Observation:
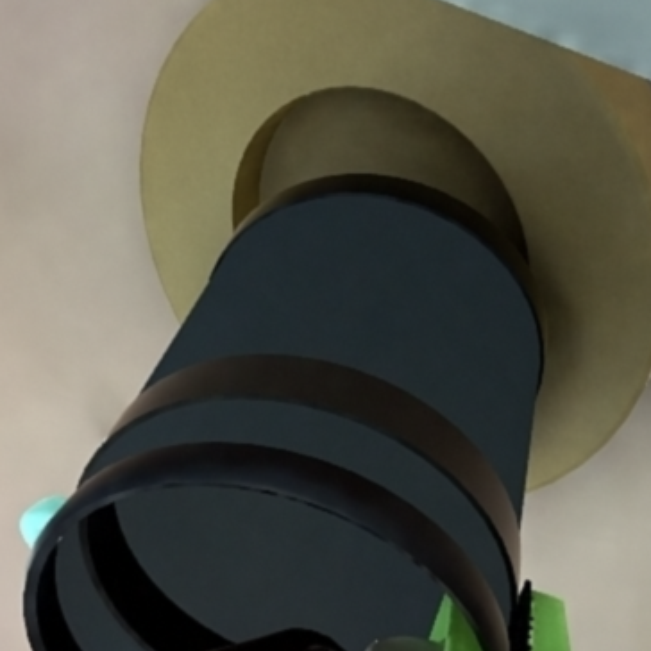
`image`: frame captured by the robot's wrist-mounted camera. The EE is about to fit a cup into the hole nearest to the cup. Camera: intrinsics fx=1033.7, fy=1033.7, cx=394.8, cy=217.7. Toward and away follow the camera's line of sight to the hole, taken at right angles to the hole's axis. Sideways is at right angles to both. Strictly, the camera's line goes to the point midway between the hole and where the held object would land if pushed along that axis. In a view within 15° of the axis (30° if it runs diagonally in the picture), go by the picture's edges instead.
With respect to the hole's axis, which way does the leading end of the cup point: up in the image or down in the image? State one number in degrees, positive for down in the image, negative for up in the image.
-16

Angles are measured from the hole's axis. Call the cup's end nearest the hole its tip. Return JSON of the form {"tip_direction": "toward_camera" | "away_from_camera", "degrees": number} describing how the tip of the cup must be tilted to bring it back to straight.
{"tip_direction": "toward_camera", "degrees": 8}
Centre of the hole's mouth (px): [370, 251]
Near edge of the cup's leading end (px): [494, 220]
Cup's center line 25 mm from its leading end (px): [355, 387]
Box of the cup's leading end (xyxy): [215, 170, 547, 455]
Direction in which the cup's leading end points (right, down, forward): [0.18, -0.47, 0.86]
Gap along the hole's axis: 12.6 mm
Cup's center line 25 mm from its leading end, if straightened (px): [323, 372]
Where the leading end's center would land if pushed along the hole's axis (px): [401, 301]
